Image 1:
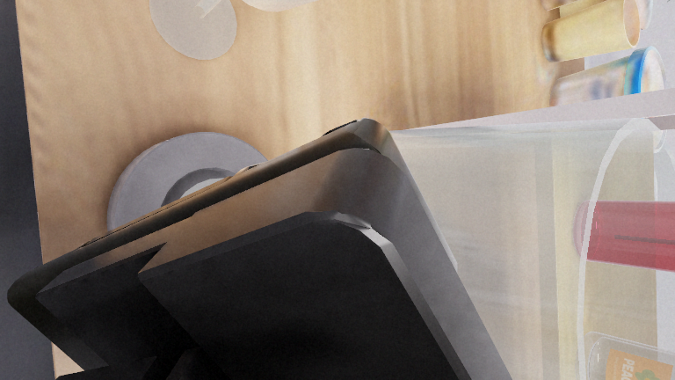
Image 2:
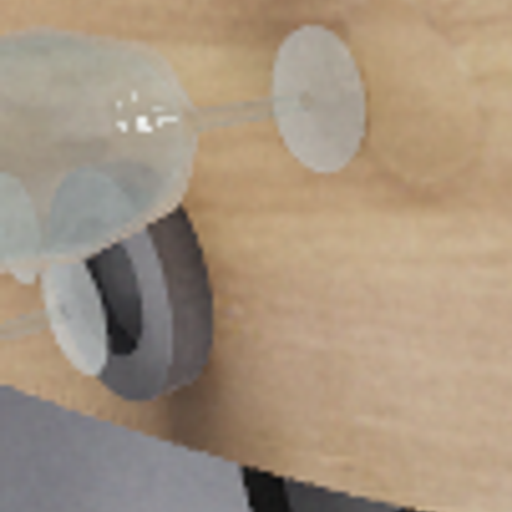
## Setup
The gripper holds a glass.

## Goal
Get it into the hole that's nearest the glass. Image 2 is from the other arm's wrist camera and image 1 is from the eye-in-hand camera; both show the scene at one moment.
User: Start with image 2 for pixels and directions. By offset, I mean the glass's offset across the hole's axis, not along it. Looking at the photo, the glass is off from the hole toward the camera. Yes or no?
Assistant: Yes
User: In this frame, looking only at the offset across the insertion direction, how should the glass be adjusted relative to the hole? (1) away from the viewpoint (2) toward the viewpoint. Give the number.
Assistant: 1
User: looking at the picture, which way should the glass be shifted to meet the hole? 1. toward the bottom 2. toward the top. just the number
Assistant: 2
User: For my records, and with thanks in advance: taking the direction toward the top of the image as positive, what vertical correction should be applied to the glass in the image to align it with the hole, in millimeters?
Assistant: +5.8 mm
